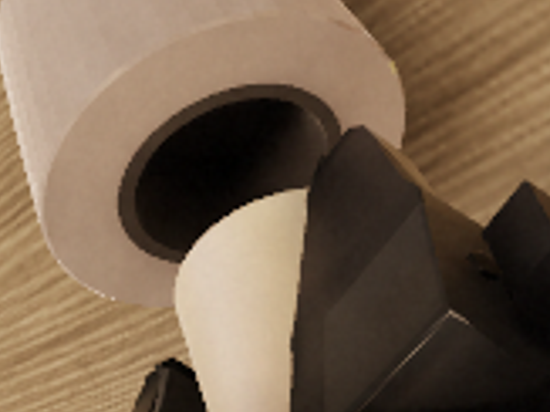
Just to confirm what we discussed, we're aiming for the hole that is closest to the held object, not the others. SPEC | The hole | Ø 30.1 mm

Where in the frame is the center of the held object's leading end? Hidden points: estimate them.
[284, 273]

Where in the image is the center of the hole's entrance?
[234, 181]

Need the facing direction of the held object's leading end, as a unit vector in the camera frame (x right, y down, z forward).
[-0.28, -0.52, 0.81]

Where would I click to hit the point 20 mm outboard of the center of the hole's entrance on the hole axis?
[289, 283]

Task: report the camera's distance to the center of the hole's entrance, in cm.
12.1 cm

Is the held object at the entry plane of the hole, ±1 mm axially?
no

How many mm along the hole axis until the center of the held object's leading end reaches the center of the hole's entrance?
19.9 mm

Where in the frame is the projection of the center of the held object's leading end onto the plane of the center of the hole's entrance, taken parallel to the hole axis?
[229, 171]

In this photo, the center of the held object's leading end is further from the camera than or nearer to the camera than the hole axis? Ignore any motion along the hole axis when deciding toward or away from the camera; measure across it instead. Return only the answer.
nearer

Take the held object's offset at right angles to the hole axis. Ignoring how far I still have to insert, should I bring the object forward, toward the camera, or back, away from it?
I should bring it back.

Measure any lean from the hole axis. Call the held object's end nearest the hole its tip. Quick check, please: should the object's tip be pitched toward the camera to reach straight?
Yes
